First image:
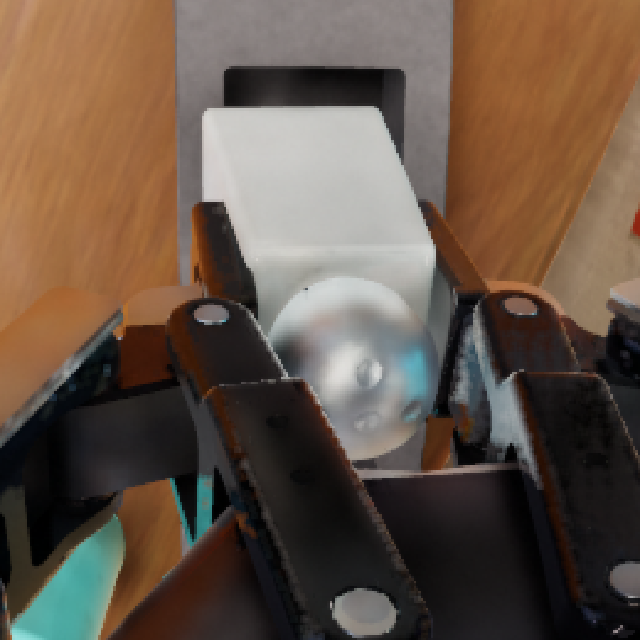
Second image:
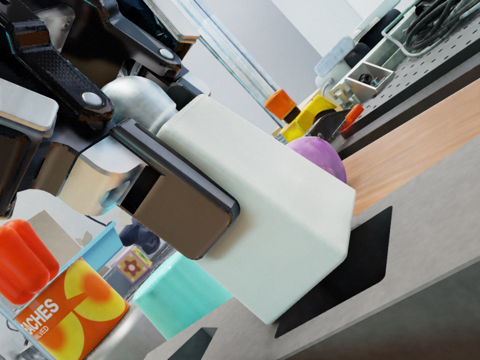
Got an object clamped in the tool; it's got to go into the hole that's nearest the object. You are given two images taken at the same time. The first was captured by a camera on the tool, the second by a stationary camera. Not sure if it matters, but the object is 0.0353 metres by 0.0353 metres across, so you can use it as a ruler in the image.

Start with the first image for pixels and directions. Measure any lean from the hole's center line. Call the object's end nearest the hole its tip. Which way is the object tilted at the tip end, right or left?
Left
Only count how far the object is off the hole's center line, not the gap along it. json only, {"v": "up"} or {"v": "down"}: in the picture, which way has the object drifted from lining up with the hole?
{"v": "down"}
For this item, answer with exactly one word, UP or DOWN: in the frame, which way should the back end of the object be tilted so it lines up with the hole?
UP
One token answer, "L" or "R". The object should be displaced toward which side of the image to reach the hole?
R
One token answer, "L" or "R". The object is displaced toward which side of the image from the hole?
L
